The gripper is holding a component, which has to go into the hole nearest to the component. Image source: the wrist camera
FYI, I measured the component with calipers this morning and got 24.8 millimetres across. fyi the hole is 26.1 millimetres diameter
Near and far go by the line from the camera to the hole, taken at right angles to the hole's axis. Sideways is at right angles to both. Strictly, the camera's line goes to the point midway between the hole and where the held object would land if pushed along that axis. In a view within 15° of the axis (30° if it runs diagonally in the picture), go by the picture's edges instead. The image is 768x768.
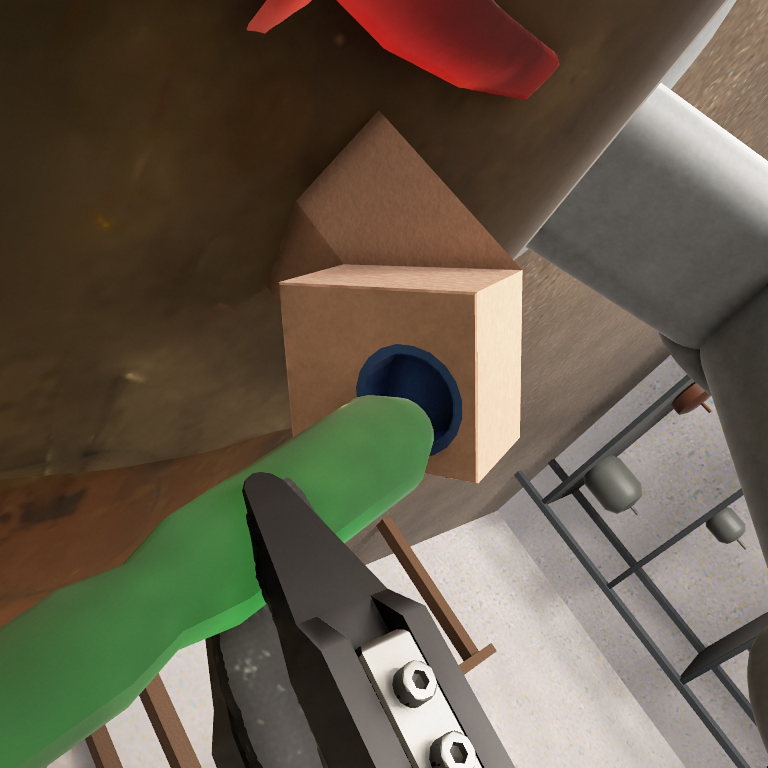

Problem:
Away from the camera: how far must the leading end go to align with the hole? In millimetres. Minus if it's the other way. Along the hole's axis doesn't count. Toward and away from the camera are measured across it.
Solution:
4.2
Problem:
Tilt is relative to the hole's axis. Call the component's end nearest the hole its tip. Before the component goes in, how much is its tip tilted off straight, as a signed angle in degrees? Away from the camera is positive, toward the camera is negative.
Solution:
-6°
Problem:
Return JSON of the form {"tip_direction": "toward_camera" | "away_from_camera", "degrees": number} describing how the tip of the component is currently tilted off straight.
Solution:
{"tip_direction": "toward_camera", "degrees": 6}
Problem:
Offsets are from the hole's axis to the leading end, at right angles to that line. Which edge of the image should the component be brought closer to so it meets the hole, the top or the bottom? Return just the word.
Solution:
top
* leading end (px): [405, 428]
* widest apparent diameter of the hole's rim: 100 px
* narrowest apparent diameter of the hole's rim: 83 px
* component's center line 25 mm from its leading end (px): [342, 471]
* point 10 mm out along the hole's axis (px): [389, 414]
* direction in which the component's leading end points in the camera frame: [0.56, -0.32, 0.76]
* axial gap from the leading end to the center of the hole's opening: 13.8 mm
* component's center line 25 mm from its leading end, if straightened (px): [352, 469]
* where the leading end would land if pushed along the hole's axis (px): [429, 410]
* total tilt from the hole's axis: 6 deg
